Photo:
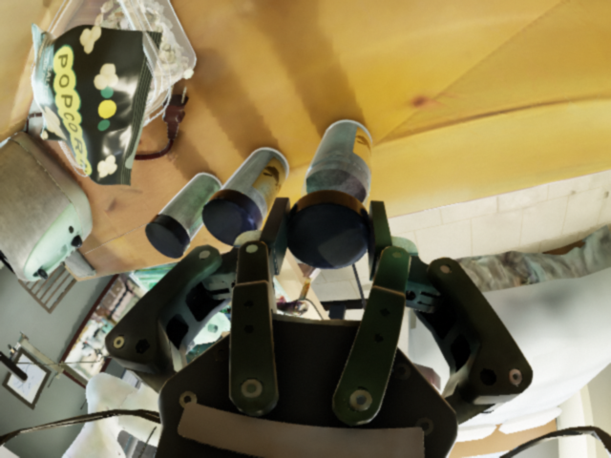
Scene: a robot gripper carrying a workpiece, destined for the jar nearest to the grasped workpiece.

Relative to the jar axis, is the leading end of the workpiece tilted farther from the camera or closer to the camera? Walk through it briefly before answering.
Leading end at [328, 224]
10 mm back along its center line: [328, 236]
If it were straight, that would be at [325, 236]
The difference has a component of 0.6 px closer to the camera
At about 1.43 px/mm, that's 0.6 / 1.43 = 0.4 mm
Its rear end leans asin(0.4 / 10) = 2° that way, so its leading end points farther from the camera
Final answer: farther

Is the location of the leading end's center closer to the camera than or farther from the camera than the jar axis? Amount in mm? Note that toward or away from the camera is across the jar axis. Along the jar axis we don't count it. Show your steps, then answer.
Leading end at [328, 224], jar at [335, 191]
Gap along the axis ≈ 26.2 mm
Pushed straight on, it lands at [335, 198]
Its miss has a component of 7.1 px farther from the camera
Scale that way ≈ 1.36 px/mm
Offset = 7.1 / 1.36 = 5.2 mm
Final answer: farther, 5.2 mm

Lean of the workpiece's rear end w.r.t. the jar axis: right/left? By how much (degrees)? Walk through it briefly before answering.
Leading end at [328, 224]
10 mm back along its center line: [328, 236]
If it were straight, that would be at [325, 236]
The difference has a component of 2.2 px right
At about 1.94 px/mm, that's 2.2 / 1.94 = 1.1 mm
Its rear end leans asin(1.1 / 10) = 6° that way, so its leading end points left
Final answer: right, 6°
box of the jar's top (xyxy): [306, 163, 365, 215]
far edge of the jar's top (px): [329, 214]
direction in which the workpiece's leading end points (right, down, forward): [0.10, -0.63, 0.77]
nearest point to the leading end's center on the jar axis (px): [328, 217]
